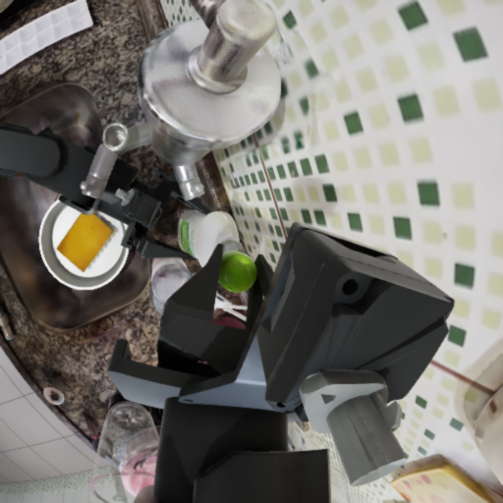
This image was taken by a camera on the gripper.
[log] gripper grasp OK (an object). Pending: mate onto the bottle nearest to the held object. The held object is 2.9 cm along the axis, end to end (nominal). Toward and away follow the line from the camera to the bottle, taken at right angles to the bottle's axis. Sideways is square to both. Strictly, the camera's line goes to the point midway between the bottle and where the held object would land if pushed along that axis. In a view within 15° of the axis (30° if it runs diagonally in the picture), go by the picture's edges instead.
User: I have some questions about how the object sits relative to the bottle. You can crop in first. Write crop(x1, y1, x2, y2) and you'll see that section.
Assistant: crop(210, 200, 320, 310)
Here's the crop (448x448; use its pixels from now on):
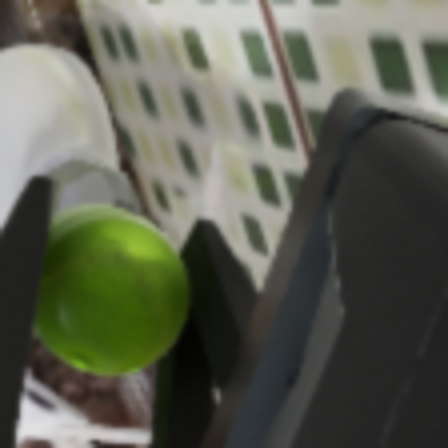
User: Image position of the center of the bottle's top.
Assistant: x=96, y=211
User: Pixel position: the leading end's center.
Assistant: x=93, y=278
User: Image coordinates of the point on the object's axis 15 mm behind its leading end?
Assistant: x=104, y=290
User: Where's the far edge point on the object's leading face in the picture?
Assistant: x=155, y=315
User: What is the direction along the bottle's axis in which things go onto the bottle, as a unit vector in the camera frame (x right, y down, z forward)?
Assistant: [-0.39, -0.17, 0.91]
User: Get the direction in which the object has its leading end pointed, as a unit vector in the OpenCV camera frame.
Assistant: [-0.19, -0.07, 0.98]
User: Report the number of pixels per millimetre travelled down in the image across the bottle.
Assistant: 4.6
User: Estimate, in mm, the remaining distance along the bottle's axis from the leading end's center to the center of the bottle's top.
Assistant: 41 mm
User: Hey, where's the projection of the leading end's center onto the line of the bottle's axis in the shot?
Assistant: x=170, y=250
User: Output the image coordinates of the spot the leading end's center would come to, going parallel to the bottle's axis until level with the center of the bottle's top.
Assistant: x=31, y=234
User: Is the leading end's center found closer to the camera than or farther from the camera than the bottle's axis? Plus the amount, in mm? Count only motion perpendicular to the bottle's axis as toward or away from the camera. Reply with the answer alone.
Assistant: 10 mm closer
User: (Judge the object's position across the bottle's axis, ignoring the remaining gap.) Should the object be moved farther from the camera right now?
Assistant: Yes
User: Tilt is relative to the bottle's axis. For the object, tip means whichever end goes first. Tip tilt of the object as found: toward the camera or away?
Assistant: As found, the tip is tilted 13° away from the camera.
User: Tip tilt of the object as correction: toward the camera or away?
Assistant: As correction, the tip should be tilted 13° toward the camera.
